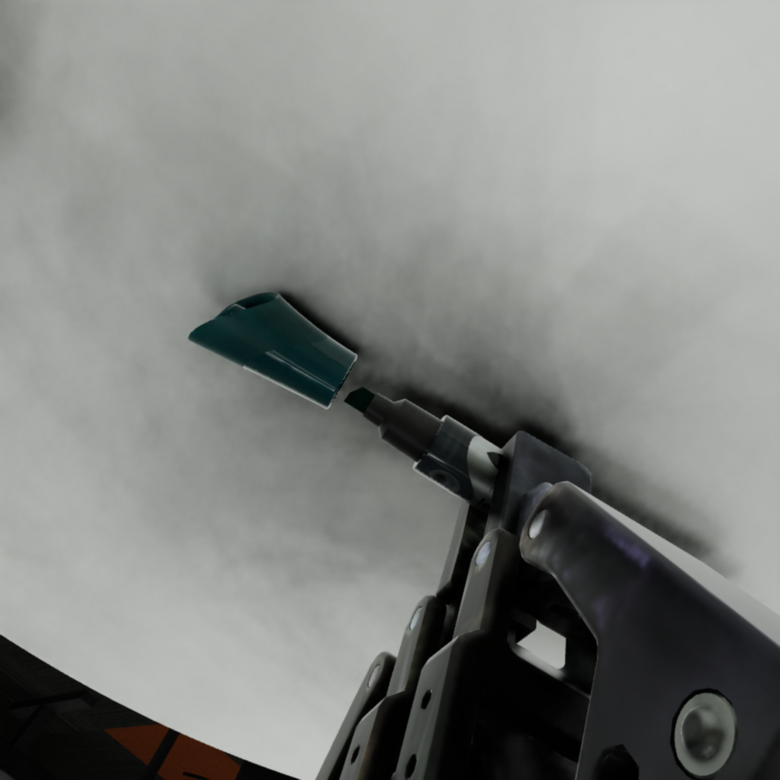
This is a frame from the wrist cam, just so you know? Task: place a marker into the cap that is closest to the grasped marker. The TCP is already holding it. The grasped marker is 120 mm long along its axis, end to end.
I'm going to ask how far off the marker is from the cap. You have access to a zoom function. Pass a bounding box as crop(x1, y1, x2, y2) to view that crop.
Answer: crop(290, 290, 480, 480)
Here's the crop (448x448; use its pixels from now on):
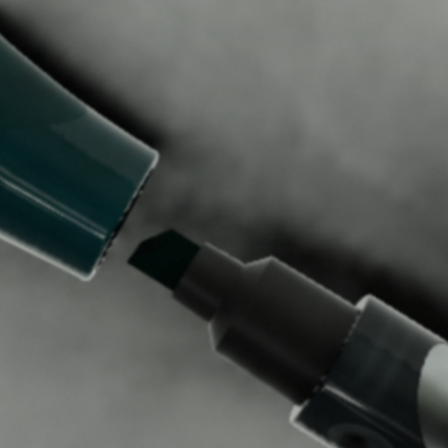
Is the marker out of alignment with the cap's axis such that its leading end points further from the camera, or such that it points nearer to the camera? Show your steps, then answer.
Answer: If it were straight, the marker would be seen about 89° from end-on
It's seen about 86° from end-on
Its rear end leans 89 - 86 = 3° nearer to the camera, so its leading end points further from the camera
=> Further
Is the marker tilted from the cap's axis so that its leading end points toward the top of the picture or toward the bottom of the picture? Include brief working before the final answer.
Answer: Leading end at (137, 244)
30 mm back along its center line: (371, 389)
If it were straight, that would be at (375, 376)
The difference has a component of 13.2 px toward the bottom of the picture
At about 9.11 px/mm, that's 13.2 / 9.11 = 1.4 mm
Its rear end leans asin(1.4 / 30) = 3° that way, so its leading end points toward the top of the picture
=> Up
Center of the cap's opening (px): (124, 217)
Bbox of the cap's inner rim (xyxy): [94, 164, 153, 270]
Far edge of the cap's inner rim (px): (125, 219)
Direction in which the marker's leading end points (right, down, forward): [-0.85, -0.53, 0.01]
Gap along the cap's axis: 2.8 mm
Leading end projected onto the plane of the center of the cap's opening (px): (115, 231)
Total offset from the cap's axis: 3.2 mm
